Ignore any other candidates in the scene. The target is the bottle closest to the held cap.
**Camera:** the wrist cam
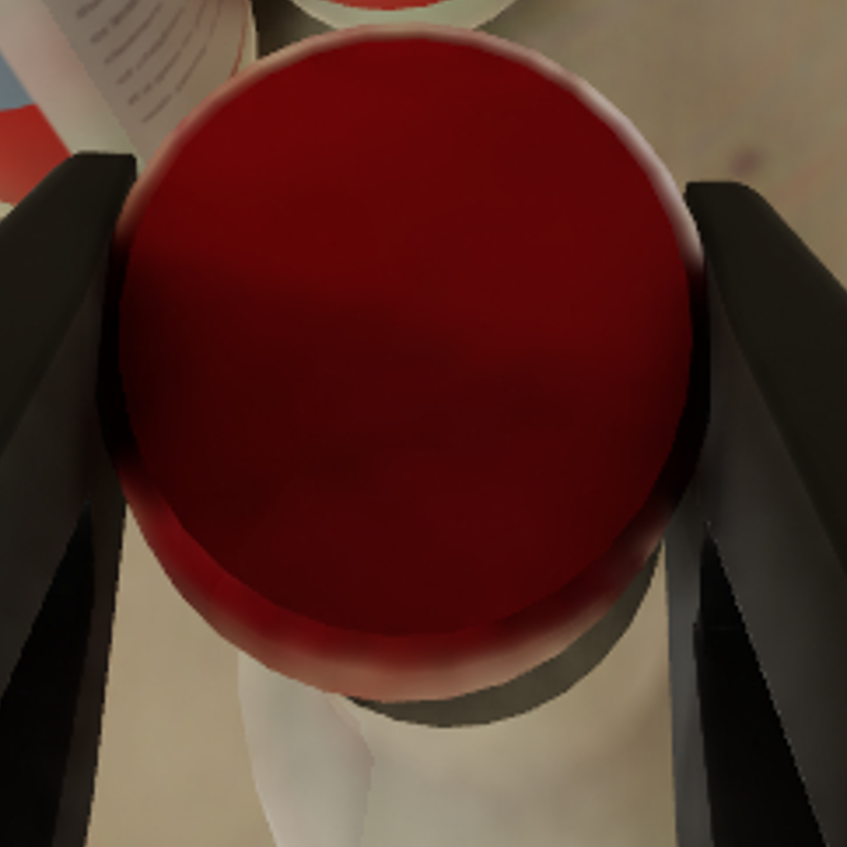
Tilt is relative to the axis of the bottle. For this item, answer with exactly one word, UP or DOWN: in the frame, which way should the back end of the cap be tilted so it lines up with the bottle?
UP
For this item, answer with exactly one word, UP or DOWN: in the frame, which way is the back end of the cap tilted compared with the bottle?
DOWN
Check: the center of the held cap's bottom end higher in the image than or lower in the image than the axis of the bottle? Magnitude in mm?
0.5 mm higher
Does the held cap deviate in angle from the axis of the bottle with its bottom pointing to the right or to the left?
left
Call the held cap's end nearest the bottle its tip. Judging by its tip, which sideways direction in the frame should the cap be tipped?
Right
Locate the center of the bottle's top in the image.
[453, 491]
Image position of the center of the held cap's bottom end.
[402, 383]
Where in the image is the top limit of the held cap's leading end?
[405, 95]
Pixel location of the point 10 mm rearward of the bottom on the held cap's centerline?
[404, 341]
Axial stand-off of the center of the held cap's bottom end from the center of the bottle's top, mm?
Can't tell exactly when looking along the axis: roughly 7 to 22 mm. A look from the side would settle it.
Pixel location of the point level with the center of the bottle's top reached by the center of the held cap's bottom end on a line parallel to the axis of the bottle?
[449, 481]
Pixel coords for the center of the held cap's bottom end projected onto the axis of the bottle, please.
[406, 394]
